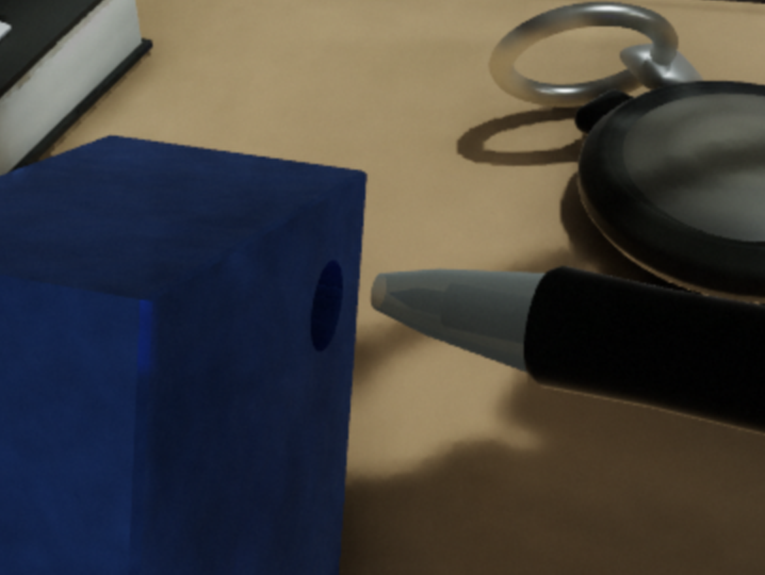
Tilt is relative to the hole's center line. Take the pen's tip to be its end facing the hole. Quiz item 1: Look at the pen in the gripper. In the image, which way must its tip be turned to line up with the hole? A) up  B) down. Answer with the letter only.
B
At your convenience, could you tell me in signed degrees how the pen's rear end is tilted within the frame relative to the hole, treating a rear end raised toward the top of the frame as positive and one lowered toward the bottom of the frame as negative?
-2°
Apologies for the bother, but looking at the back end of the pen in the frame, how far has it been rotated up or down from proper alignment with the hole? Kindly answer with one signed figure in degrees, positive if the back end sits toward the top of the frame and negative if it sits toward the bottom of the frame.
-2°
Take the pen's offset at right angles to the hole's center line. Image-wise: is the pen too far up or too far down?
Too far up
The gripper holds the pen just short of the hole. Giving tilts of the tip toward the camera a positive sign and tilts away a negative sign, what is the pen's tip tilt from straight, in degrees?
-7°
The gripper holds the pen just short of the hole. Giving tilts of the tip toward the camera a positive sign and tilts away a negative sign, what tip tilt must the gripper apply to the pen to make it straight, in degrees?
+7°
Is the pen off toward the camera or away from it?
away
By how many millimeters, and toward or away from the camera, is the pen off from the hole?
7.5 mm away from the camera.
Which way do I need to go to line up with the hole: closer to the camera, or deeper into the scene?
Closer to the camera.
